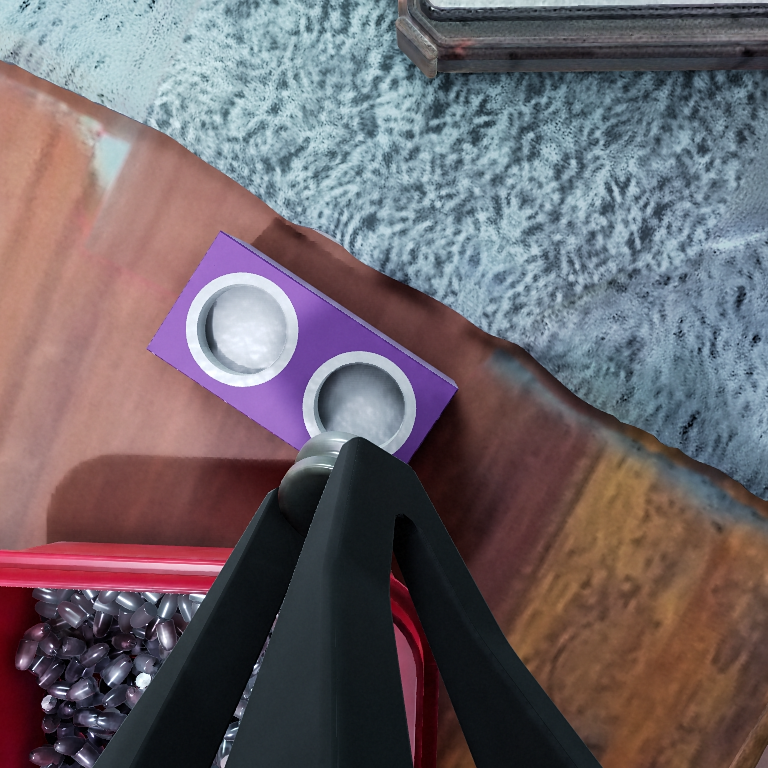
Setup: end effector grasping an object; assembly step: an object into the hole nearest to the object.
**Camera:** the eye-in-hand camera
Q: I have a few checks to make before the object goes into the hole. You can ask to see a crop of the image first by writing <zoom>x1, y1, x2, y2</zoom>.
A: <zoom>260, 330, 540, 610</zoom>
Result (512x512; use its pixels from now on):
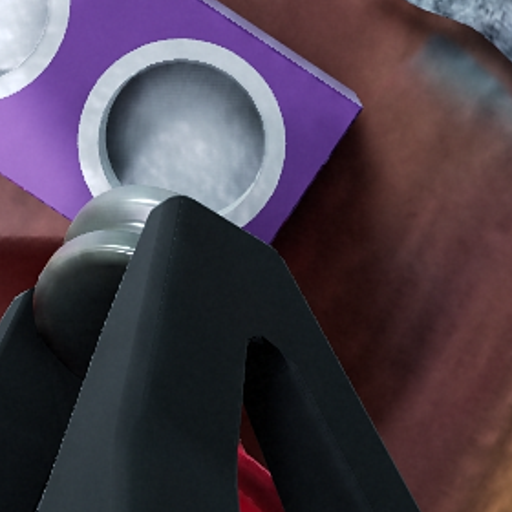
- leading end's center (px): (153, 257)
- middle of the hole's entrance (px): (181, 143)
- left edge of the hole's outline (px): (97, 142)
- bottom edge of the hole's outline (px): (181, 226)
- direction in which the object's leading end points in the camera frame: [0.23, -0.46, 0.86]
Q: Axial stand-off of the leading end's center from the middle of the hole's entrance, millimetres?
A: Hard to tell when looking along the axis: roughly 24 to 42 mm. A side view would settle it.
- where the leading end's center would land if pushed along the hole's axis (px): (186, 200)
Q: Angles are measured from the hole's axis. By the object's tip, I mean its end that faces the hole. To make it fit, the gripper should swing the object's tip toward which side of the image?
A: Left
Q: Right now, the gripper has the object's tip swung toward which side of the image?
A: Right
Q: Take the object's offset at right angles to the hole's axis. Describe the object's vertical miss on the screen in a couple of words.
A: Too far down
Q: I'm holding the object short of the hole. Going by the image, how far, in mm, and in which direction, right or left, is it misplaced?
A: 0.6 mm, right
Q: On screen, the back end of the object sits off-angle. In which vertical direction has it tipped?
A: Down
